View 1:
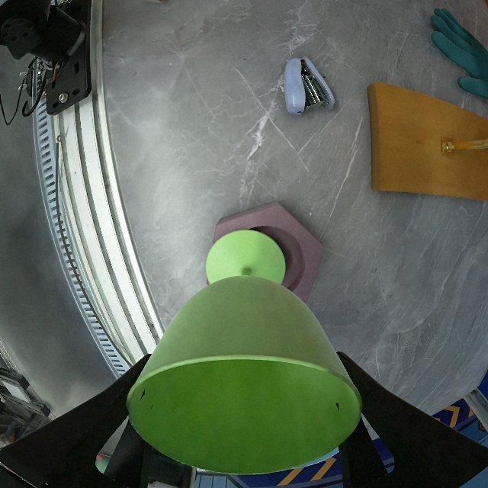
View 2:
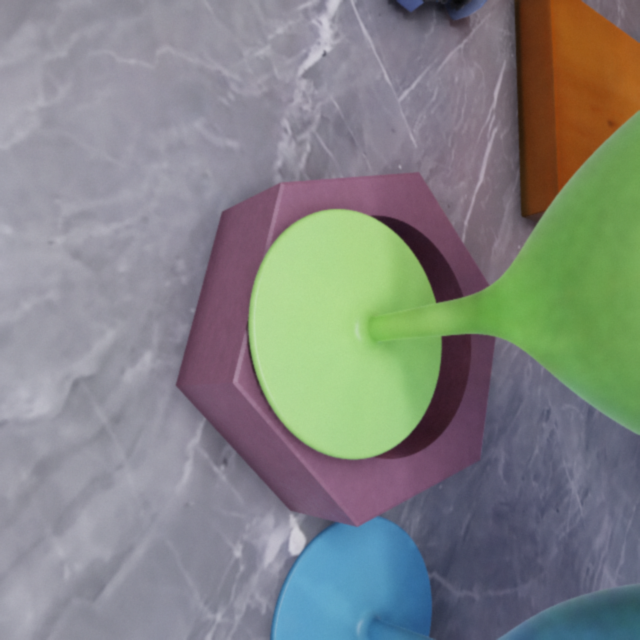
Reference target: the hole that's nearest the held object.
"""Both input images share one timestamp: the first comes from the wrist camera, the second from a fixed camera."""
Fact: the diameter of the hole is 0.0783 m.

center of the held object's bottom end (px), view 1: [245, 268]
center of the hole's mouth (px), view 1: [264, 266]
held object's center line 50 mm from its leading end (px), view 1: [245, 292]
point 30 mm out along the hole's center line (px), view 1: [266, 279]
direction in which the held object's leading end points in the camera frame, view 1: [0.01, -0.26, 0.96]
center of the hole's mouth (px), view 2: [392, 335]
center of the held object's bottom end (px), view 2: [354, 332]
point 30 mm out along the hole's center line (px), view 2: [465, 326]
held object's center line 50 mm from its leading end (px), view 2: [491, 312]
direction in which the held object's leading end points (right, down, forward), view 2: [-0.61, 0.11, 0.78]
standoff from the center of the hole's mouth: 2 mm
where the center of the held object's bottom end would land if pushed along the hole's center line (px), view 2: [348, 332]
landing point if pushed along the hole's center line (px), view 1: [245, 267]
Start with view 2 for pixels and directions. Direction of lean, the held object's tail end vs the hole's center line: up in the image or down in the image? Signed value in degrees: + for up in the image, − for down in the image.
+0.5
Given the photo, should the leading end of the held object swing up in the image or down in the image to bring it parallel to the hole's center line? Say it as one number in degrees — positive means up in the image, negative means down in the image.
+0.5
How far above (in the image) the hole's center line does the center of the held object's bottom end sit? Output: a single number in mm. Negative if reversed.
+2
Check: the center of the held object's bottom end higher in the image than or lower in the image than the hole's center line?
higher
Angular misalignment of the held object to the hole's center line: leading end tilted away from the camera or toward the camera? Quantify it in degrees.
toward, 0.7°
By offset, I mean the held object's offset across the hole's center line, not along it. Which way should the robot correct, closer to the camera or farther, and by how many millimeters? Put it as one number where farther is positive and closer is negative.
+18 mm
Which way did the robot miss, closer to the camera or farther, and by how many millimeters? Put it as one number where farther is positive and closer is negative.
-18 mm
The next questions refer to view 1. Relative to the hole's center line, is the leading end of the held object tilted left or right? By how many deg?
left, 0.7°
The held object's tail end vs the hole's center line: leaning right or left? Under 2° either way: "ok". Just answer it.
ok
